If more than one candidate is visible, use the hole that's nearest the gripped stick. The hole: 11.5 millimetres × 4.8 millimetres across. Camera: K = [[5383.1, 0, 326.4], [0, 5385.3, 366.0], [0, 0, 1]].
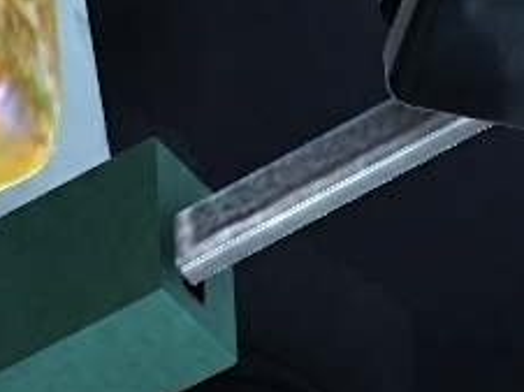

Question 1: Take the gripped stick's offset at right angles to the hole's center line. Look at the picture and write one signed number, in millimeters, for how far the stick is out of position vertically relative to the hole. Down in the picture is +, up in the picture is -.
-1.8 mm

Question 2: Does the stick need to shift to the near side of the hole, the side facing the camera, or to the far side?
far

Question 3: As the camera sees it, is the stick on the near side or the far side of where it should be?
the near side

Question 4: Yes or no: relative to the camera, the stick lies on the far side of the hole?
No

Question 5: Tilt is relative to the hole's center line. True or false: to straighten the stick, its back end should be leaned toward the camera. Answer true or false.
true

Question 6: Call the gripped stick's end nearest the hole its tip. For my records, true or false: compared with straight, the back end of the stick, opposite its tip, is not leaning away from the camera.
False

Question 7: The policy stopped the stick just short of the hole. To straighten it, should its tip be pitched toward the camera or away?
Its tip should be pitched away from the camera.
